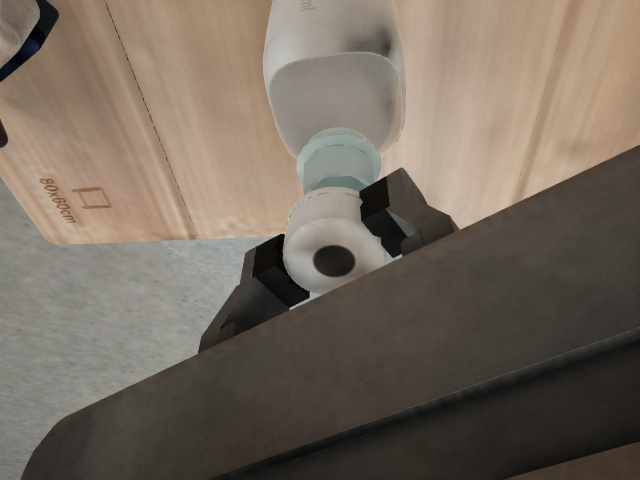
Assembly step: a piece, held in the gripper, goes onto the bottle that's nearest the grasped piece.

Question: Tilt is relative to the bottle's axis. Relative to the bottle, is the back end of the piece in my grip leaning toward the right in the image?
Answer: No
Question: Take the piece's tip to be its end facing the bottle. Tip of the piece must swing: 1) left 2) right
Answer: 1
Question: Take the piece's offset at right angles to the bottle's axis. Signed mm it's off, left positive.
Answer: 1.7 mm
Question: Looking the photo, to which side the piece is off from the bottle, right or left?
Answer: Left
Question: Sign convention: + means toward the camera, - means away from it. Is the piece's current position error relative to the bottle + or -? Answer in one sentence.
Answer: The error is +.
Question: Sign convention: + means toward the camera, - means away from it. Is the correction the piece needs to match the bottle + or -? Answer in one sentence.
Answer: The correction is -.
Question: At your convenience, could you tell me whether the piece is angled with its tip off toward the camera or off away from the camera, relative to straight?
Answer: Away
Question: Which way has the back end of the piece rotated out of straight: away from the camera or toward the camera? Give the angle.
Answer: Toward the camera, 12°
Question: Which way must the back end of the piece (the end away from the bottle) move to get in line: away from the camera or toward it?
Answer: Away from the camera
